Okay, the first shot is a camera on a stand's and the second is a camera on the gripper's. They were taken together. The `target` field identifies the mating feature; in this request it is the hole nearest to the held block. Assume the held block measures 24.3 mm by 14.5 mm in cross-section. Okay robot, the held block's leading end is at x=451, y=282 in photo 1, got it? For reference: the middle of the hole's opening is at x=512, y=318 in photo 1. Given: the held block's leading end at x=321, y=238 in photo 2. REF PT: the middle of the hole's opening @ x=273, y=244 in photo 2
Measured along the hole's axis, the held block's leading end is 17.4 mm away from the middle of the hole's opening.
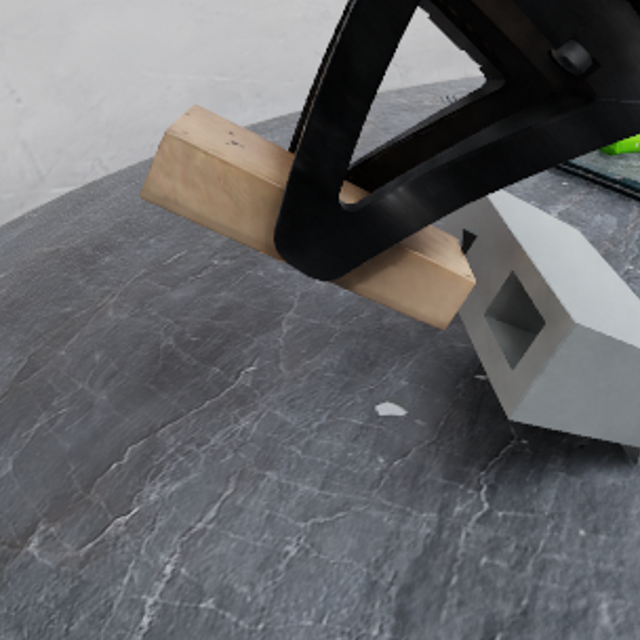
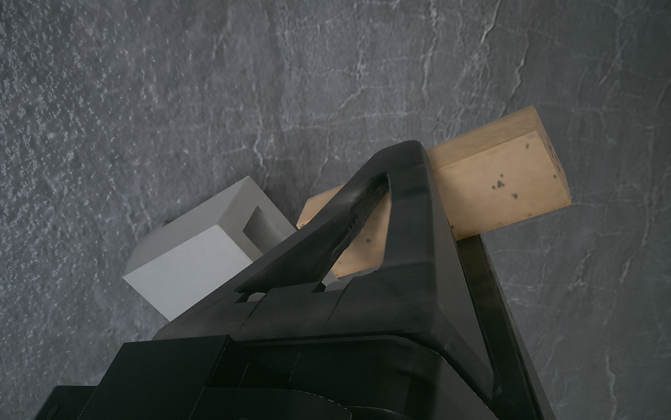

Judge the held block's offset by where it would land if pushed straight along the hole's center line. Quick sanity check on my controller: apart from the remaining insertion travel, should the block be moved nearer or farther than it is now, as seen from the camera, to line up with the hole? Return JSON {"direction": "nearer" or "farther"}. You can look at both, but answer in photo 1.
{"direction": "nearer"}

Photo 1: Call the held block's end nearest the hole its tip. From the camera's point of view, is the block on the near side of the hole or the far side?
The far side.

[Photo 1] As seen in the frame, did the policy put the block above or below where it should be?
Above

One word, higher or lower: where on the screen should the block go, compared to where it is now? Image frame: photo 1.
lower

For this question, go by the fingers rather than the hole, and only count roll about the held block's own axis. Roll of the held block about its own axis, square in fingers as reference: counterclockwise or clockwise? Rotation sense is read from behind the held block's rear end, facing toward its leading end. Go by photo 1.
clockwise

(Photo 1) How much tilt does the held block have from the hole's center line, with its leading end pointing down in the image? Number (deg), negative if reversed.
+4

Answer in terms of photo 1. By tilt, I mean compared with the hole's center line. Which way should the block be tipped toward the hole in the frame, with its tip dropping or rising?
rising

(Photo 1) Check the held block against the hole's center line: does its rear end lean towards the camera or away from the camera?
away

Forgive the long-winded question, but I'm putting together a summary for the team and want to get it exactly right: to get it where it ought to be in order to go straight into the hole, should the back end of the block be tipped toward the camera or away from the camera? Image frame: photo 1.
Toward

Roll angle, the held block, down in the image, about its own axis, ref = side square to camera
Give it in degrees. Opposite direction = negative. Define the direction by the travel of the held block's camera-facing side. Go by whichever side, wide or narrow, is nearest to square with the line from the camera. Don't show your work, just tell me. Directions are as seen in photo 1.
+20
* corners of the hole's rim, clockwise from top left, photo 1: x=512, y=269, x=546, y=322, x=512, y=371, x=483, y=314
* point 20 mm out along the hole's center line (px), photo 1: x=446, y=293
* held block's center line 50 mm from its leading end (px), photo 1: x=265, y=193
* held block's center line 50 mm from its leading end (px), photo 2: x=462, y=187
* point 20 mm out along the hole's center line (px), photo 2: x=317, y=221
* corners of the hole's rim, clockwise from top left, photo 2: x=257, y=205, x=301, y=255, x=289, y=283, x=242, y=231
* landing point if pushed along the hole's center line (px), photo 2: x=283, y=256
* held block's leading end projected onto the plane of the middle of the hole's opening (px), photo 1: x=506, y=303

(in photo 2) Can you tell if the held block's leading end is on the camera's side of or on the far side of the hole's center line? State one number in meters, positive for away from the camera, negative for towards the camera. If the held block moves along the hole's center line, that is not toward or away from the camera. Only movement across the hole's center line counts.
+0.0019

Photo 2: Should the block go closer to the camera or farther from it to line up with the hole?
Closer
